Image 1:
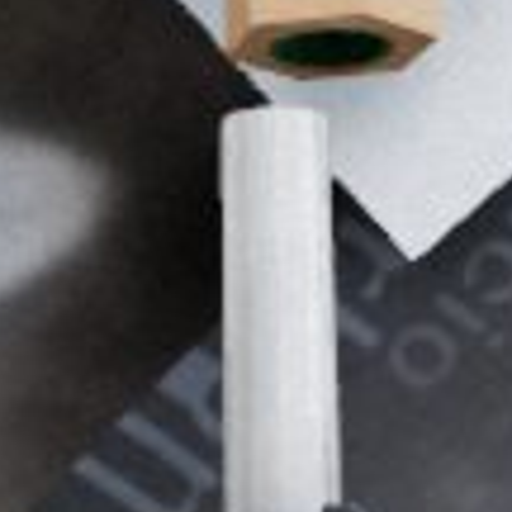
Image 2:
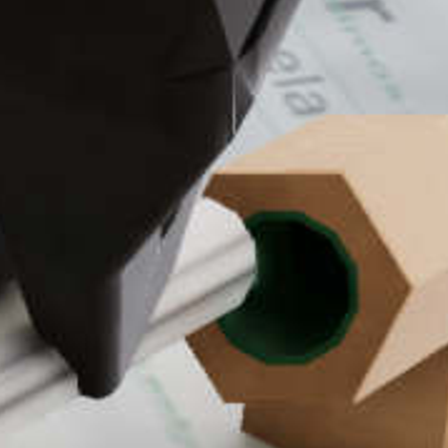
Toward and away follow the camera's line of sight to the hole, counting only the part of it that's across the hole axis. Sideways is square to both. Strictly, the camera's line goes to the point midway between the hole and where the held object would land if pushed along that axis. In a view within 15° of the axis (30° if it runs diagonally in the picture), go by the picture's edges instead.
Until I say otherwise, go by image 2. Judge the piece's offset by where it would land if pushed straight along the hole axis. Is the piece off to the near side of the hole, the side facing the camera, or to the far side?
far
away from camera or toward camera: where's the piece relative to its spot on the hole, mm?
away from camera, 2.7 mm
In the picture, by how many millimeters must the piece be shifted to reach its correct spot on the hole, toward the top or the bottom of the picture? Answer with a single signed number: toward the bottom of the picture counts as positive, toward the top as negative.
+5.4 mm
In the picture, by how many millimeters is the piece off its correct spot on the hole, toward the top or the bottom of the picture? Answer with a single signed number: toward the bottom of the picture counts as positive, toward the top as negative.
-5.4 mm
